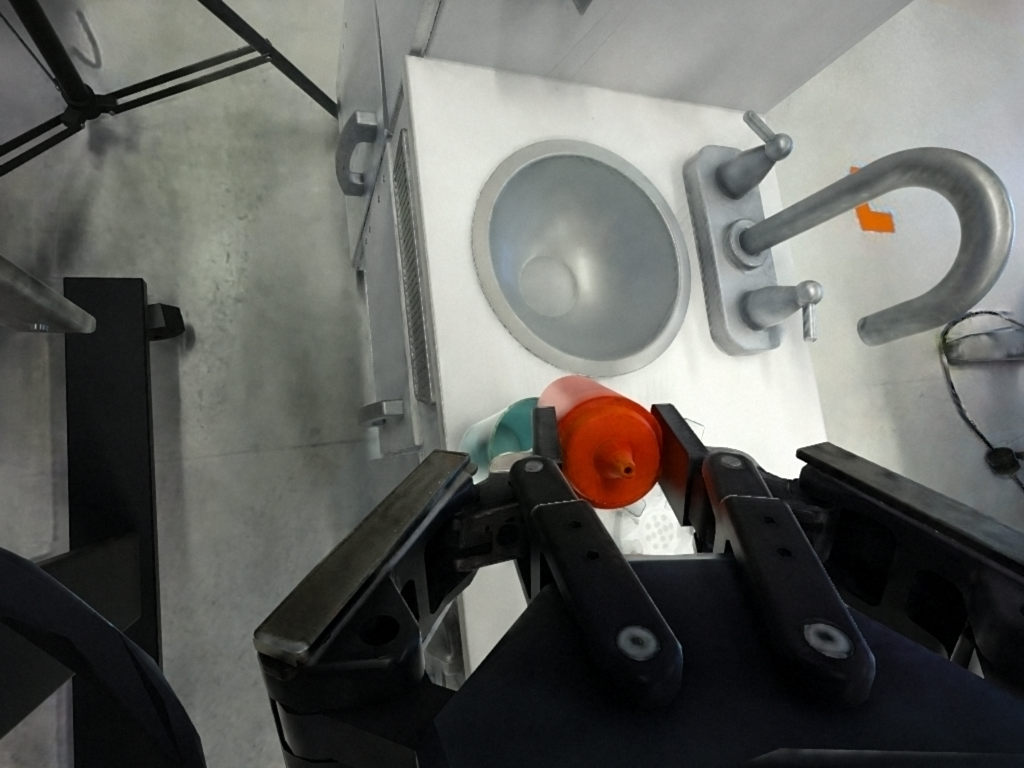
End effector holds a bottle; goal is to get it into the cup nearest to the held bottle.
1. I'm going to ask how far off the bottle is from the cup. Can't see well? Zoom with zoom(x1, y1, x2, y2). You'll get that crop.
zoom(460, 150, 940, 630)
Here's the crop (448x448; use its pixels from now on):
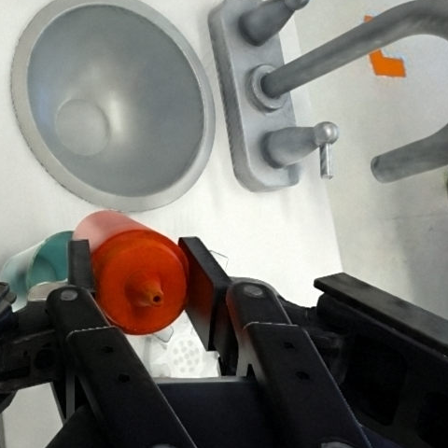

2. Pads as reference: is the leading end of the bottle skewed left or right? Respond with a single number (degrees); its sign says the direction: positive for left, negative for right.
1

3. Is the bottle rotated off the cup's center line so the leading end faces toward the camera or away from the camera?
Away

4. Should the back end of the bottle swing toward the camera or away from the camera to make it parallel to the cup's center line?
Away

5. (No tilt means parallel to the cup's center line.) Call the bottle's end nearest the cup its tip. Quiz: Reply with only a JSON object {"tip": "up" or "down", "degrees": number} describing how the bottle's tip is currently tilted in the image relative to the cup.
{"tip": "up", "degrees": 11}

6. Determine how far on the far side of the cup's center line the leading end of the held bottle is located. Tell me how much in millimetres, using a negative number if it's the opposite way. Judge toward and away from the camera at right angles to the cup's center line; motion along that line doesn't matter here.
16.1

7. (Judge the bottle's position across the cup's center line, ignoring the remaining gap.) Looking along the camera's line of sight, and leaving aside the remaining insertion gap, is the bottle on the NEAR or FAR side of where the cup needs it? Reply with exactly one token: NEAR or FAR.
FAR

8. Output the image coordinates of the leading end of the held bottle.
(105, 244)

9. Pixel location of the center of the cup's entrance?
(73, 278)

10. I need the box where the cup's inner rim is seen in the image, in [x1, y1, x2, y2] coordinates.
[31, 232, 113, 324]

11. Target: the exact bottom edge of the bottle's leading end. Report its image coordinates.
(111, 278)

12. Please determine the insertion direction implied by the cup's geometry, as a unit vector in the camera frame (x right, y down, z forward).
[-0.37, 0.16, 0.92]

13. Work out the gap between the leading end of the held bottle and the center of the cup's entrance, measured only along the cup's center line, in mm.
8.5 mm

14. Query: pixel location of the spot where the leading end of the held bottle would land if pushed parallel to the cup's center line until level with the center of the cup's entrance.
(97, 246)

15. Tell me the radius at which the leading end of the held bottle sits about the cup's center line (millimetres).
21.1 mm

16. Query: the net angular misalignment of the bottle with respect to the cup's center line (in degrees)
26 degrees
